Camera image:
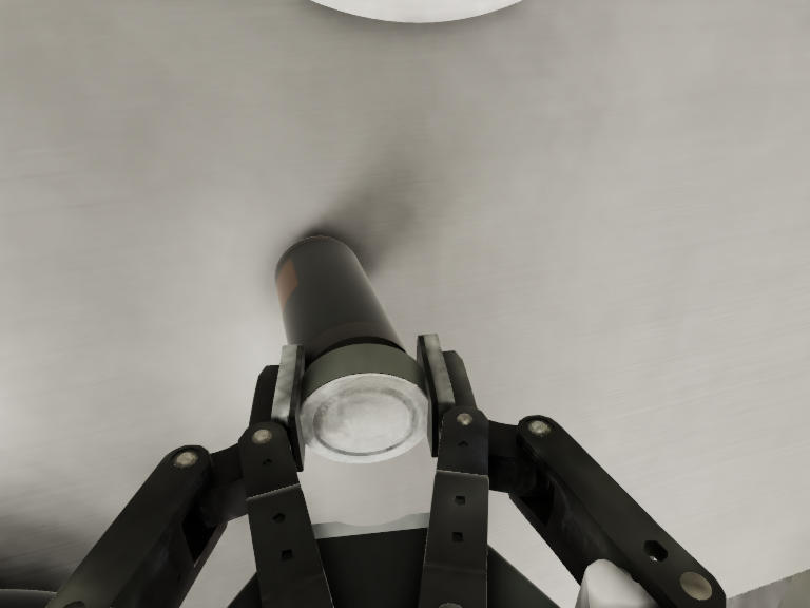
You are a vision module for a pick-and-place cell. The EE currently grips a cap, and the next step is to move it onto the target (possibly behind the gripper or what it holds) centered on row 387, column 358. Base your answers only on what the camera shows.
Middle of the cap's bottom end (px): [363, 390]
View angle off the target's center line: 39°
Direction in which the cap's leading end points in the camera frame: [-0.12, -0.62, 0.77]

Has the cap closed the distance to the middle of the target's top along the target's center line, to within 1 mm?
No
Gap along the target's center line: 10.3 mm
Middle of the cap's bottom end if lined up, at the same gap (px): [365, 406]
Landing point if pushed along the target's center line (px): [356, 372]

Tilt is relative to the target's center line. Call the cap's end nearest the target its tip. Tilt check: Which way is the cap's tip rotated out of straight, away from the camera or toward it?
The tip is rotated 7° toward the camera.

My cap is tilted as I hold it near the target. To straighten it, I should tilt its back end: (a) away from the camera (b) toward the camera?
b

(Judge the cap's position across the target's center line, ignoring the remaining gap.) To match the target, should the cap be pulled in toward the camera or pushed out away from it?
Pushed out

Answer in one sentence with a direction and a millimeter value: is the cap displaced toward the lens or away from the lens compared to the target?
It is displaced 6.2 mm toward the lens.

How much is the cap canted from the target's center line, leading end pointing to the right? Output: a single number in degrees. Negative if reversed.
+12

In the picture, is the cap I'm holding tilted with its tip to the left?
No
